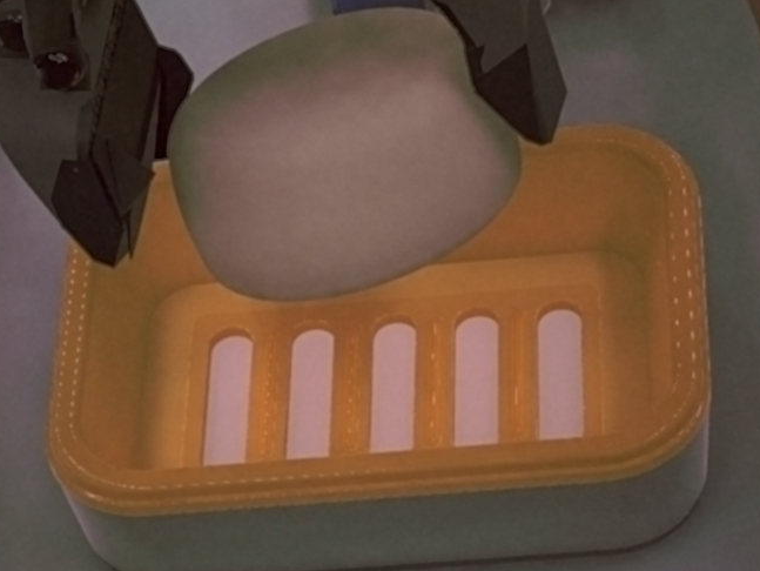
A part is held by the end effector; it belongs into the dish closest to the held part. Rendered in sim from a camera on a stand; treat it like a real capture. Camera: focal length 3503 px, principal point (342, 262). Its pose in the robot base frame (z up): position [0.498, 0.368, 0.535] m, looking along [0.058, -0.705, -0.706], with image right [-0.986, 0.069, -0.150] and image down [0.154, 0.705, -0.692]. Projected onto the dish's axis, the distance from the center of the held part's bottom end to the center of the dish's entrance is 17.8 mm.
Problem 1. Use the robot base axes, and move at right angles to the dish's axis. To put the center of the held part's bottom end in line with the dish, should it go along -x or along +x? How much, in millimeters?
1.6 mm +x

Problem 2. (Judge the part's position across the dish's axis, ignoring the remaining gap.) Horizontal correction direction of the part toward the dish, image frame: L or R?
L

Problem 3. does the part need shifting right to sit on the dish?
no

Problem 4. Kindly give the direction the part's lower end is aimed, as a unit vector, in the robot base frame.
[-0.15, 0.32, -0.94]

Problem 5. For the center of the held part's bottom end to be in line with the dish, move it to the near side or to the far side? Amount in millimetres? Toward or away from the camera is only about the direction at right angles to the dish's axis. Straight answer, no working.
4.2 mm to the near side

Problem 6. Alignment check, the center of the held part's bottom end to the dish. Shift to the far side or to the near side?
near side

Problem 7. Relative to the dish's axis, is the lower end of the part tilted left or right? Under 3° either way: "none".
right

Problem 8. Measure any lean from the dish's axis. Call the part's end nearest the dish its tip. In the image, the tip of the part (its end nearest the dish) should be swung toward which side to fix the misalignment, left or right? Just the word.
left

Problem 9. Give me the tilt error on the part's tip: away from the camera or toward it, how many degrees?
Toward the camera, 19°

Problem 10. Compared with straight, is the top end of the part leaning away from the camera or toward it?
Away

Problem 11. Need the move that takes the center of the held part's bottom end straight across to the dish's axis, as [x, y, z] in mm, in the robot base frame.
[1.6, 4.3, 0.0]

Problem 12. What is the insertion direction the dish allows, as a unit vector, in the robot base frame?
[0.00, 0.00, -1.00]

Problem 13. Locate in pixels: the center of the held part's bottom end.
(367, 220)

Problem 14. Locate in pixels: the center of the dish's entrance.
(374, 298)

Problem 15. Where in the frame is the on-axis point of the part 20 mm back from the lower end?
(335, 133)

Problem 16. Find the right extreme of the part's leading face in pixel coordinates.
(520, 168)

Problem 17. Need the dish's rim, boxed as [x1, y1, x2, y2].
[66, 131, 679, 476]

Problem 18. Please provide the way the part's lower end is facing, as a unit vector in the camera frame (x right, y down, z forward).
[0.31, 0.85, 0.43]

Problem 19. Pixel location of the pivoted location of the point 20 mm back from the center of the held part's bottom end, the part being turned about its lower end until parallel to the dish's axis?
(352, 148)
